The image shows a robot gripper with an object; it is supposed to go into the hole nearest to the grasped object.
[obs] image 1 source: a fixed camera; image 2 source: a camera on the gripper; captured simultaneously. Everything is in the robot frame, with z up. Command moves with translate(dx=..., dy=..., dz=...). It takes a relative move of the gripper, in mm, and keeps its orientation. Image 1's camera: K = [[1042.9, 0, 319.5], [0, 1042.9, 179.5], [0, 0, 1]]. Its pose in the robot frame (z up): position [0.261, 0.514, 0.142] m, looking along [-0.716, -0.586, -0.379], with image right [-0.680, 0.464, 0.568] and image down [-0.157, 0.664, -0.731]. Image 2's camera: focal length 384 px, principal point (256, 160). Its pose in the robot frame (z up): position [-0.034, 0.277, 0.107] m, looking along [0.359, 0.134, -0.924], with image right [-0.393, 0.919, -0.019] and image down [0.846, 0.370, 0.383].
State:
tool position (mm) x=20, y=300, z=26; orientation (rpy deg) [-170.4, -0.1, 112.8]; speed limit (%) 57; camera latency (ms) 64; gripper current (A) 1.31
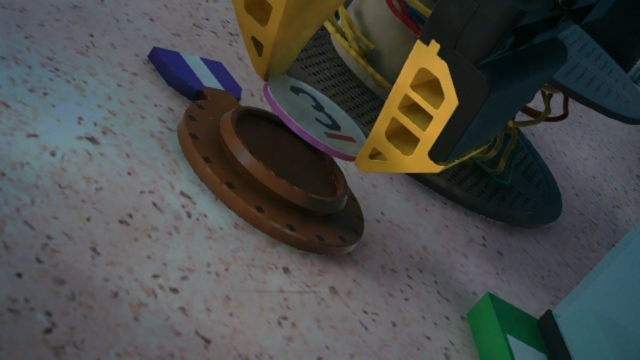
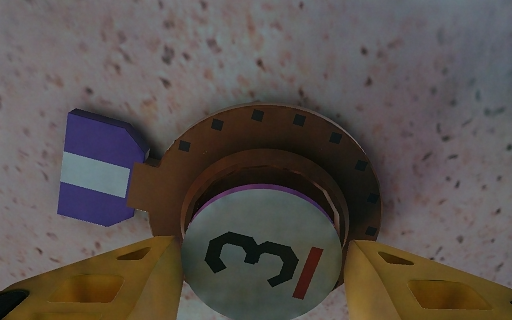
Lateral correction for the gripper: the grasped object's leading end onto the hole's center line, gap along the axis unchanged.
translate(dx=2, dy=2, dz=0)
